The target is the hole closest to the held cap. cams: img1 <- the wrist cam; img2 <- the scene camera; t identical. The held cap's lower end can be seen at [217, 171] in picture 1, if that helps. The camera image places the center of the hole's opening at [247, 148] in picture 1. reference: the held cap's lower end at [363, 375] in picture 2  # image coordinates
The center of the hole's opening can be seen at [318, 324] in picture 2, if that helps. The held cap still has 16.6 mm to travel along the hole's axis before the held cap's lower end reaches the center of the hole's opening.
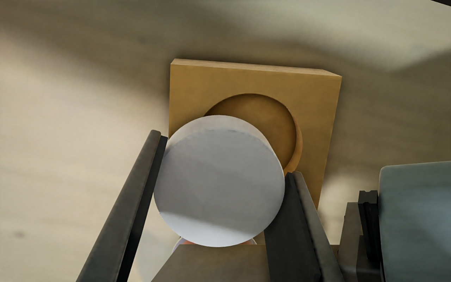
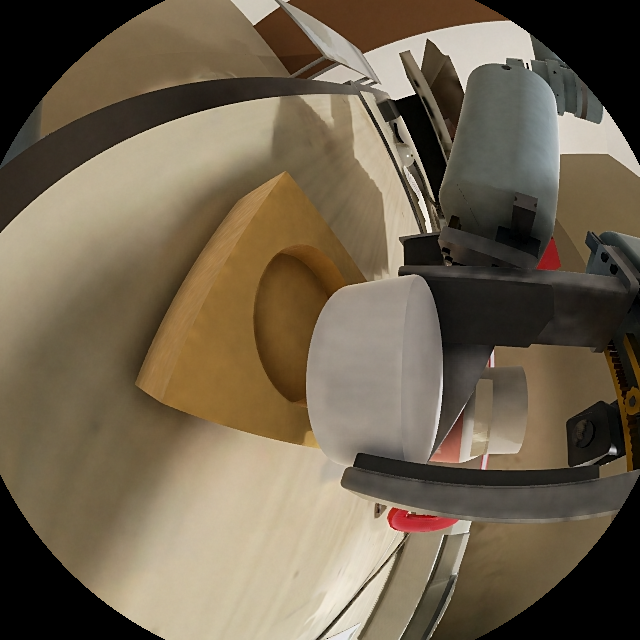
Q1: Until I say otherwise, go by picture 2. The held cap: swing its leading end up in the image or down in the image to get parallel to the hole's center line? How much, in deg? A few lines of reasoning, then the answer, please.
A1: Leading end at [363, 375]
10 mm back along its center line: [395, 376]
If it were straight, that would be at [396, 376]
The difference has a component of 0.1 px down in the image
At about 3.61 px/mm, that's 0.1 / 3.61 = 0.0 mm
Its rear end leans asin(0.0 / 10) = 0° that way
=> 0°
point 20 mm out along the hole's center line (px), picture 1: [253, 163]
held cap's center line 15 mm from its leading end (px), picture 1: [219, 186]
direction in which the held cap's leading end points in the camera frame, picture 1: [-0.06, -0.32, 0.95]
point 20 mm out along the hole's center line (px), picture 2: [373, 319]
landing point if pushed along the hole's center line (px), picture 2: [317, 374]
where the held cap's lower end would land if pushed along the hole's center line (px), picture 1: [216, 158]
